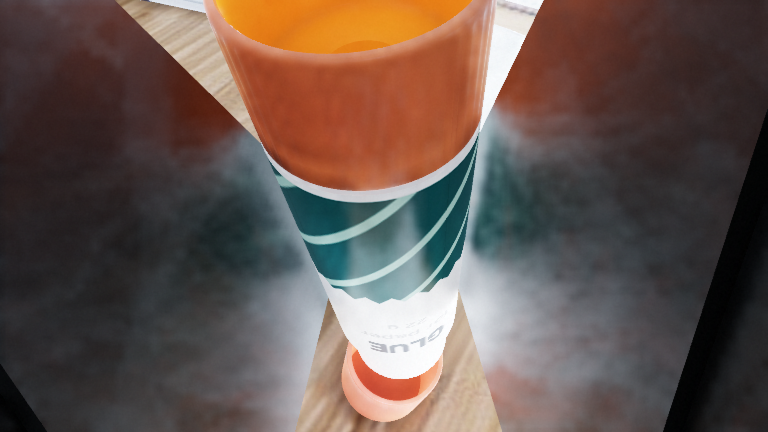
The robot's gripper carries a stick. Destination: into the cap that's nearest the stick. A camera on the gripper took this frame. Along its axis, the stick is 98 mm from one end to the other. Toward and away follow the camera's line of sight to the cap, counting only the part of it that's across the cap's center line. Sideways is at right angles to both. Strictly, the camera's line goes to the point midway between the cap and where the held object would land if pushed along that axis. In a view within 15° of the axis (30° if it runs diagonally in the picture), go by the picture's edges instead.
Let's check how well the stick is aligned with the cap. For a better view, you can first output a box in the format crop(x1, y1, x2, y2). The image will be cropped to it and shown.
crop(250, 2, 680, 432)
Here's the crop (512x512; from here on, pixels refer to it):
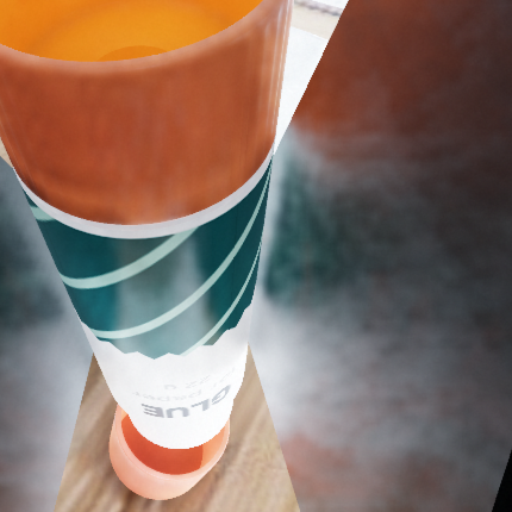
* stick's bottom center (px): x=179, y=393
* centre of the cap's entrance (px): x=173, y=419
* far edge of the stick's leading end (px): x=201, y=348
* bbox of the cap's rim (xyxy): [120, 369, 224, 475]
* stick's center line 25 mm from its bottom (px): x=172, y=347
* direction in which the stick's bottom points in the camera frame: [0.08, 0.54, 0.84]
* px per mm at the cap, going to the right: 4.4
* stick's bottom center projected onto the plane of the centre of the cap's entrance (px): x=171, y=408
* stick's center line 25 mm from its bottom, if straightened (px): x=202, y=346
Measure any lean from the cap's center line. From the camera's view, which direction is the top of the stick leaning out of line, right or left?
Left
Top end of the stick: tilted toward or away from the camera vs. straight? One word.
toward
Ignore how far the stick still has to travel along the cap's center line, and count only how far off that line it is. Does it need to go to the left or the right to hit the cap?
right
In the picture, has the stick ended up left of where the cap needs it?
Yes
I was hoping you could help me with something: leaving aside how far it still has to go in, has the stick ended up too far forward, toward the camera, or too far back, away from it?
back
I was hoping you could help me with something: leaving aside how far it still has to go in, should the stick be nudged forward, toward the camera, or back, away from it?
forward
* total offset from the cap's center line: 2.7 mm
